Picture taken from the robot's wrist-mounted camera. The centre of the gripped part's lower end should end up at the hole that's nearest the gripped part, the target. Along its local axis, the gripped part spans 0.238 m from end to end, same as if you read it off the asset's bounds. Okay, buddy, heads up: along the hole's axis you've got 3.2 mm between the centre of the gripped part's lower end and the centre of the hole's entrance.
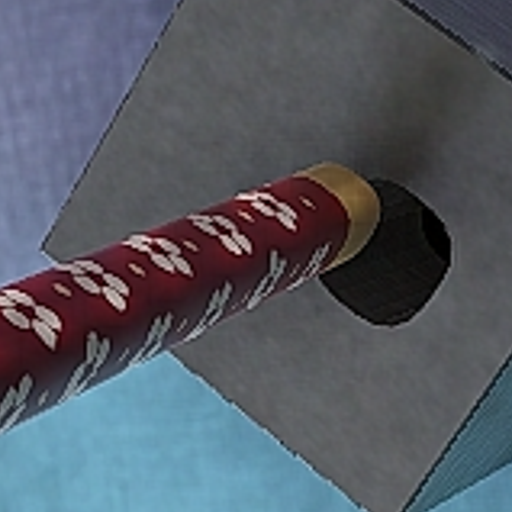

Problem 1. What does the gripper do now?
Tilt the gripped part's back end 3° toward the top of the picture and 4° to the far side, pivoting on its leading end. Move the gripped part 4.5 mm toward the bottom of the picture. Then guide it straight in.
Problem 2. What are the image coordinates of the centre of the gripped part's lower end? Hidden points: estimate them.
(337, 210)
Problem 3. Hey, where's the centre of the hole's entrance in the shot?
(381, 252)
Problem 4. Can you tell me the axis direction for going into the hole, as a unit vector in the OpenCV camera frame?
[0.52, -0.21, 0.83]
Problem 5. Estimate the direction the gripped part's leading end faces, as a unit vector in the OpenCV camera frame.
[0.44, -0.24, 0.86]
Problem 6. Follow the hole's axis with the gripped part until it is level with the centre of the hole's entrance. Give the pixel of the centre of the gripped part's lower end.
(352, 205)
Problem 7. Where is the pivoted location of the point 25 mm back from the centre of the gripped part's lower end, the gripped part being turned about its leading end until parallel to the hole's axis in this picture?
(203, 248)
